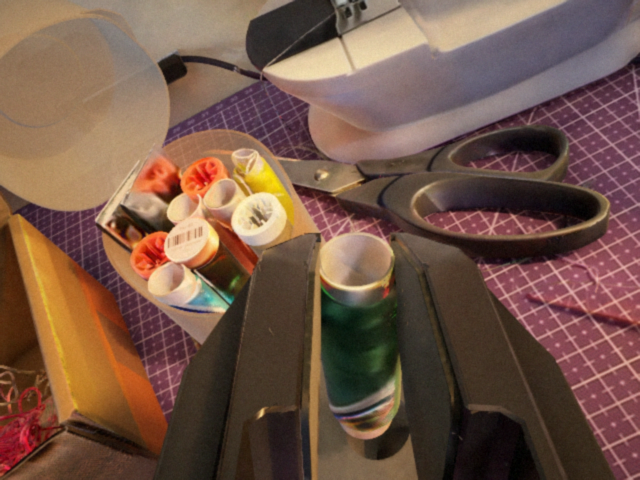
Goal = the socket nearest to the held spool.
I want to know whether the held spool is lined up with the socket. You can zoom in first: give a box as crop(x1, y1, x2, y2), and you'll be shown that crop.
crop(100, 130, 450, 480)
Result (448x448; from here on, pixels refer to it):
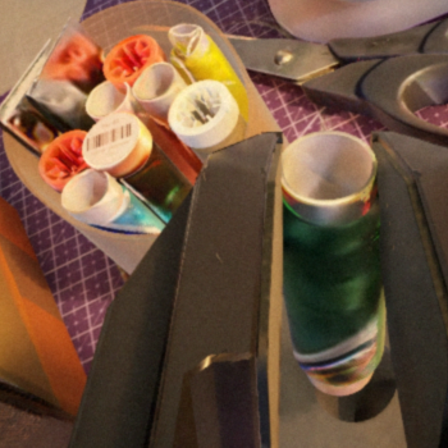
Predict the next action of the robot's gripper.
Swing the held spool's upper end 15° left and 8° toward the bottom of the picture, pivoting on its bottom. Shift the held spool 1 mm left and 2 mm toward the top of the picture. Then slide it straight in.
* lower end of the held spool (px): (339, 362)
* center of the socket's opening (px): (354, 376)
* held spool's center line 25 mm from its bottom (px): (334, 291)
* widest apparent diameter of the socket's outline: 89 px
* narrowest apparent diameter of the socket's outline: 84 px
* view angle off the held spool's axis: 27°
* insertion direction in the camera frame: [0.34, 0.54, 0.77]
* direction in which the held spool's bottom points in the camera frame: [0.09, 0.69, 0.72]
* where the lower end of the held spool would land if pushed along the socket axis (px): (360, 386)
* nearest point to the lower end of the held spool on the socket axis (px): (332, 352)
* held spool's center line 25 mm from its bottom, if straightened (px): (296, 314)
